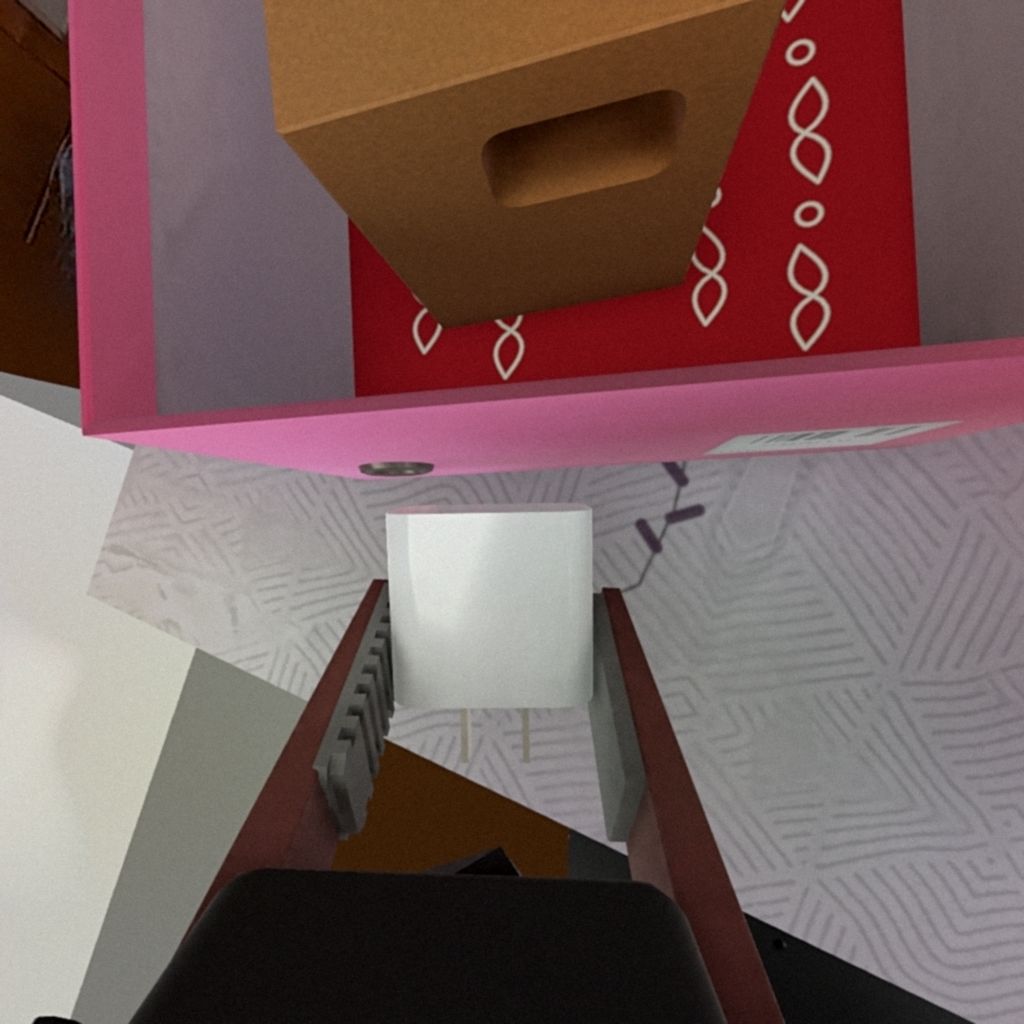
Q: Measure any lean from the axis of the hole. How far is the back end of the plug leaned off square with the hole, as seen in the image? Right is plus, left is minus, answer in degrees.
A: -5°
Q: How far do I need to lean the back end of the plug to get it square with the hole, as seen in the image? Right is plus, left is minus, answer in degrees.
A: 5°
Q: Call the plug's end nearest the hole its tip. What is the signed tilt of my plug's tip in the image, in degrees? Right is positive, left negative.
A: 5°
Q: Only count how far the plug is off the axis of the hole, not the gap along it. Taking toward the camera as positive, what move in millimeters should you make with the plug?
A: -4.0 mm
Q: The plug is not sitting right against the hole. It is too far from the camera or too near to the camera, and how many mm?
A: Too near to the camera, by 4.0 mm.
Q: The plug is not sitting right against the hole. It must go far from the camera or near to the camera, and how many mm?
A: Far from the camera, by 4.0 mm.
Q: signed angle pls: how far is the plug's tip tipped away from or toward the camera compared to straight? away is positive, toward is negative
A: -6°
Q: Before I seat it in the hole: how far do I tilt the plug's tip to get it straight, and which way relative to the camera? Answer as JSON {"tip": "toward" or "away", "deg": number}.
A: {"tip": "away", "deg": 6}
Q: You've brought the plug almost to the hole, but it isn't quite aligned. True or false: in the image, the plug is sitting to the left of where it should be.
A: True
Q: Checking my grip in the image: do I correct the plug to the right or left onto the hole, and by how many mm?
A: Right, 26.1 mm
